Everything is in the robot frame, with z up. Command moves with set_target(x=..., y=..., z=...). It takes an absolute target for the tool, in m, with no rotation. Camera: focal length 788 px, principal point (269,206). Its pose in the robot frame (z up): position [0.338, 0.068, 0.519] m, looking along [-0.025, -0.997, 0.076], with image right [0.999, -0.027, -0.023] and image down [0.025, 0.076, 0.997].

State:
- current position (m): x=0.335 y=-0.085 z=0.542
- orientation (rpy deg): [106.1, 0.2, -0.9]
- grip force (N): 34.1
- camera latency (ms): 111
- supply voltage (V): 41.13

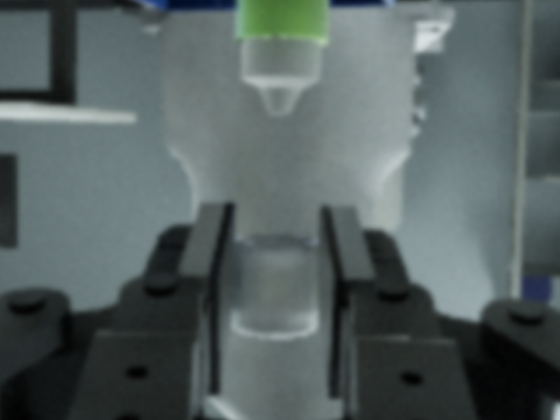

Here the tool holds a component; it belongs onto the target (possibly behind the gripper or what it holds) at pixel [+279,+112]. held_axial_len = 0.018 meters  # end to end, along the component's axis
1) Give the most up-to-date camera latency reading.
111 ms
